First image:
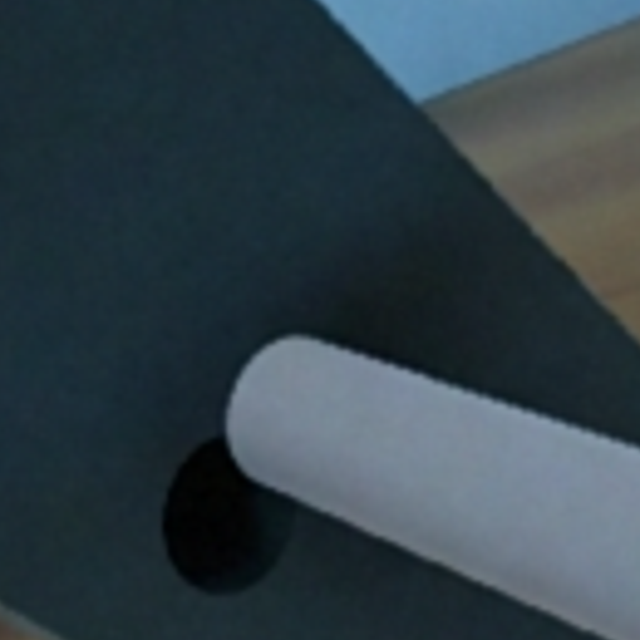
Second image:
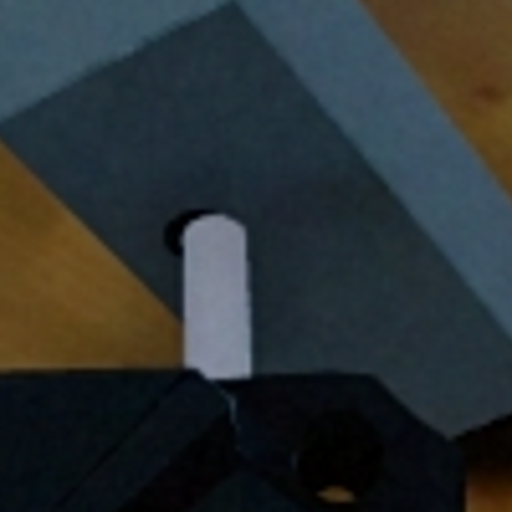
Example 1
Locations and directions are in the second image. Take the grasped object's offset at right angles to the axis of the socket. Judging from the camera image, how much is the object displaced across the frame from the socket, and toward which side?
2 mm toward the right
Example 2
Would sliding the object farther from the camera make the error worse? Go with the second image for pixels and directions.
No
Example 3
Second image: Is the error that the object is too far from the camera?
No
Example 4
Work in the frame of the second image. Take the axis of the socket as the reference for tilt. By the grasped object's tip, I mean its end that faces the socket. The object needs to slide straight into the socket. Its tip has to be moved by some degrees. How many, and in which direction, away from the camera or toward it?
7 degrees, away from the camera.
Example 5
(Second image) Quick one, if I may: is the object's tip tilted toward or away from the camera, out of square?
Toward
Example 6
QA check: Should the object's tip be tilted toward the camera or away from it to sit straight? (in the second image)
The tip should be tilted 7° away from the camera.
